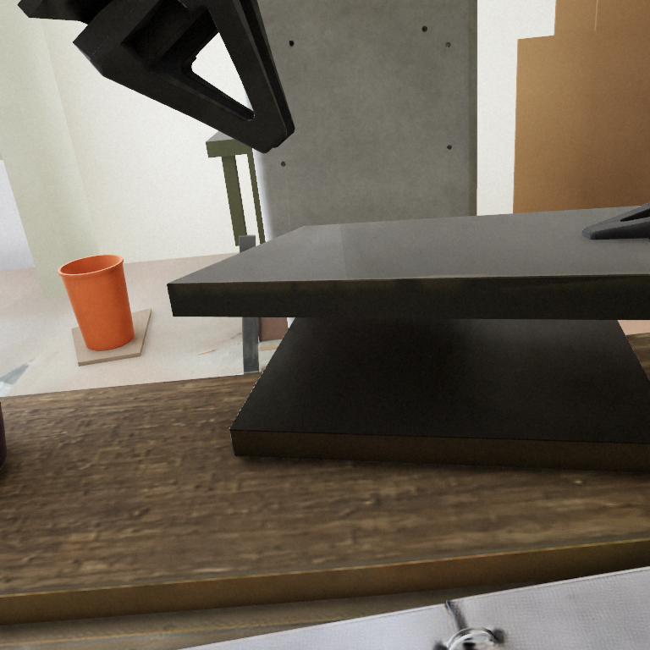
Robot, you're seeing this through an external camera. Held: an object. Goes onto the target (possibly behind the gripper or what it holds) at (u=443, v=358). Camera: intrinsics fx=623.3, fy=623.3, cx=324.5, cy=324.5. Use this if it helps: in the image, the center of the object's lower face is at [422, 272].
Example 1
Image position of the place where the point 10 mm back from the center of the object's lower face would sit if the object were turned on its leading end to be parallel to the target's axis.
[422, 254]

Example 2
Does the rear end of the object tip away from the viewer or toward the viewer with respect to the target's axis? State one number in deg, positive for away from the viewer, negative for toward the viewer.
7

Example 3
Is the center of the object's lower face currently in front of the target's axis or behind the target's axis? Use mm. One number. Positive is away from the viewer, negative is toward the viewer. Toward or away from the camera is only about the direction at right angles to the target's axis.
4.7

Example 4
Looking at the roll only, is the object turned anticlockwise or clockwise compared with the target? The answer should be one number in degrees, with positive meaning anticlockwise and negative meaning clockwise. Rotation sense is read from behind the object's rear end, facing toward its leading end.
-11

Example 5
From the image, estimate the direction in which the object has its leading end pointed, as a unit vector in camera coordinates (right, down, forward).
[0.12, 0.95, 0.29]

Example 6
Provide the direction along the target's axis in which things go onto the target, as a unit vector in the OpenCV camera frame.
[0.10, 0.91, 0.41]

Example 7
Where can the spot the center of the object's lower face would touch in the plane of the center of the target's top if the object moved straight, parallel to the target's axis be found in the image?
[425, 354]

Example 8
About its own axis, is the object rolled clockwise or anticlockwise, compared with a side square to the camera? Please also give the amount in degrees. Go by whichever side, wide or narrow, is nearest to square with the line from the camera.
clockwise, 16 degrees

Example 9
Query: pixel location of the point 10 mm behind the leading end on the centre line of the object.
[421, 253]

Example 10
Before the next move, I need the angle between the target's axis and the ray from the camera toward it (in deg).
62 degrees
